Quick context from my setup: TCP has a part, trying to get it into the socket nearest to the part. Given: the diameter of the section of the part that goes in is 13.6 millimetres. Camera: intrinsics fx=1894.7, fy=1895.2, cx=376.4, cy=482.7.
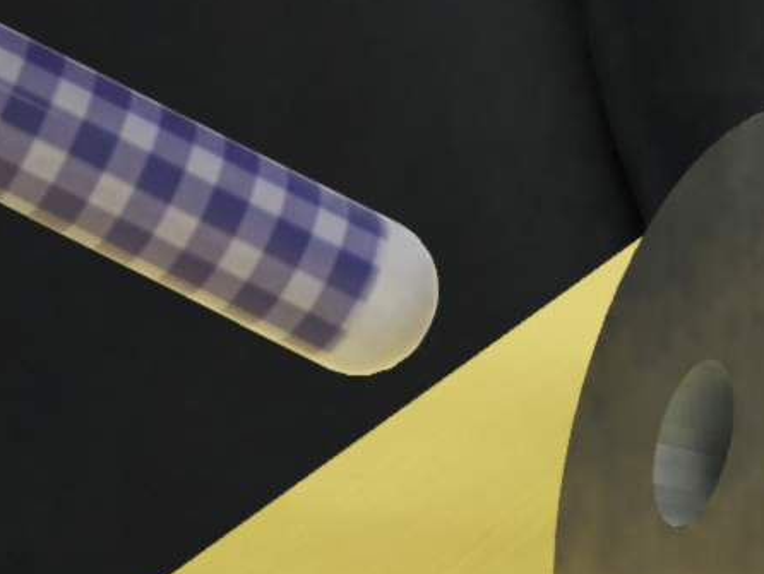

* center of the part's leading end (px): [423, 328]
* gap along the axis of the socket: 23.0 mm
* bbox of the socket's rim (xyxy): [653, 359, 733, 526]
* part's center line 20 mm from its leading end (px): [221, 222]

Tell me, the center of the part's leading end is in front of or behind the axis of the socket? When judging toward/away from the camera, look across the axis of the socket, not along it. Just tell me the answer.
behind
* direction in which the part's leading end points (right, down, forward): [0.84, 0.41, 0.35]

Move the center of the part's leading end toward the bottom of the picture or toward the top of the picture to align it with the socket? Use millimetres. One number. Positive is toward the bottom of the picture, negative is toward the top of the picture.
4.2

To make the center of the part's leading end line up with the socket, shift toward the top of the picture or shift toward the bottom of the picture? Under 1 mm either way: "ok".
down
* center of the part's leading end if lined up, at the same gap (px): [441, 383]
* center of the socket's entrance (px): [692, 442]

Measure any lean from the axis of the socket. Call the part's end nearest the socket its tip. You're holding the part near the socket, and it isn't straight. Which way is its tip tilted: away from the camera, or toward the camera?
away

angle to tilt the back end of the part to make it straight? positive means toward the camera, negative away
-4°
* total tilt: 14 deg
